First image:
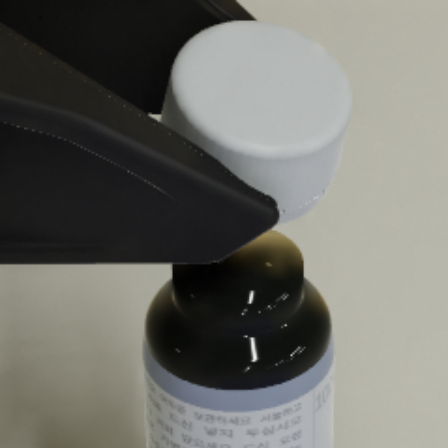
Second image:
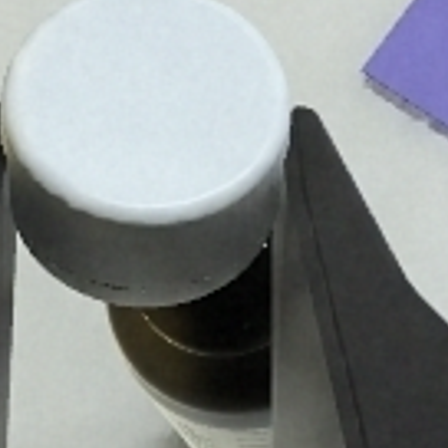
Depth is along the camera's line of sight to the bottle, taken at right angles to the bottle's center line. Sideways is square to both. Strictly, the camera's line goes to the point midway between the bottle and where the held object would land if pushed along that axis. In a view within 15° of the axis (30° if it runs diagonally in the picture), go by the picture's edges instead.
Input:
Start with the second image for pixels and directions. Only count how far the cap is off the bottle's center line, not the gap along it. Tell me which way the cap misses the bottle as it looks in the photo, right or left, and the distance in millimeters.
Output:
Left, 2.5 millimeters
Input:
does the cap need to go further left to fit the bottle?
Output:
no
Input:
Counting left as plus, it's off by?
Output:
2.5 mm
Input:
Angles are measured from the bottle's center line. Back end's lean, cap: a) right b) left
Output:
a
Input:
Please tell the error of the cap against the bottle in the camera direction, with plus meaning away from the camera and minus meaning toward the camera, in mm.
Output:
+2.2 mm
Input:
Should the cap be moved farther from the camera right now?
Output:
No
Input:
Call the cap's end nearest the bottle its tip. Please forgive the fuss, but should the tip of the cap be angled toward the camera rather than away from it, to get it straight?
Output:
No
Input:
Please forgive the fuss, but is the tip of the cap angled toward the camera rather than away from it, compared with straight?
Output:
Yes
